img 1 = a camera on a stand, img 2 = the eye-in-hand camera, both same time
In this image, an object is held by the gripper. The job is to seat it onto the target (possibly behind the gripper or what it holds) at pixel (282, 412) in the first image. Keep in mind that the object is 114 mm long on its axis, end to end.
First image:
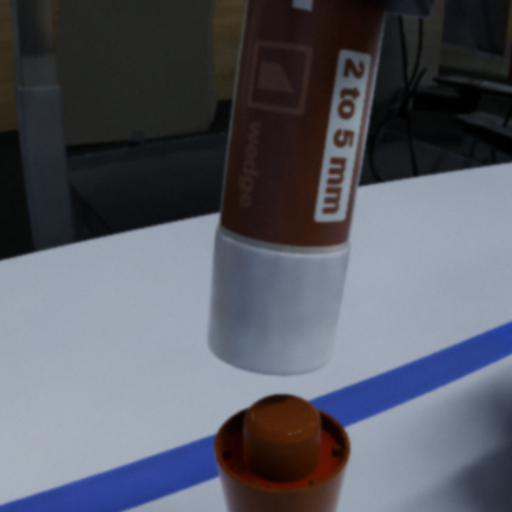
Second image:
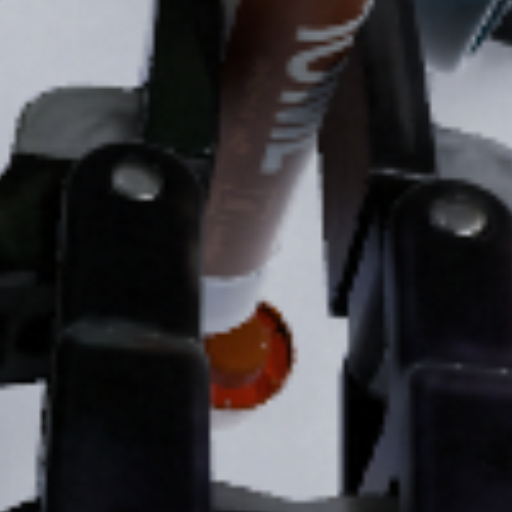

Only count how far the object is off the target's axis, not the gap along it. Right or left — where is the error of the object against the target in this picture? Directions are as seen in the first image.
Left
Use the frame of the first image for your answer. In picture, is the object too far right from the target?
No
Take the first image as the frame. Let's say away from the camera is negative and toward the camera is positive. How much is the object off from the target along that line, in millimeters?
-9.4 mm
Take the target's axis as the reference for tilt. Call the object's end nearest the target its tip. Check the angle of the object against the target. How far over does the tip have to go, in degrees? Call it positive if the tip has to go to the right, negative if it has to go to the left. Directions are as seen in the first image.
+7°
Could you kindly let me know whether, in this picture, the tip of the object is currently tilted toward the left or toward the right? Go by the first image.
The tip is tilted toward the left.
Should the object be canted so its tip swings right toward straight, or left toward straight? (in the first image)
Right
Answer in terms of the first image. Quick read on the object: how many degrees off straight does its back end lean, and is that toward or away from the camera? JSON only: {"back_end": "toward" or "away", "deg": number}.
{"back_end": "away", "deg": 7}
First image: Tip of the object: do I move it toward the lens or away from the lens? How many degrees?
Away from the lens, 7°
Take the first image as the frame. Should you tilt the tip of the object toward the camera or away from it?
away
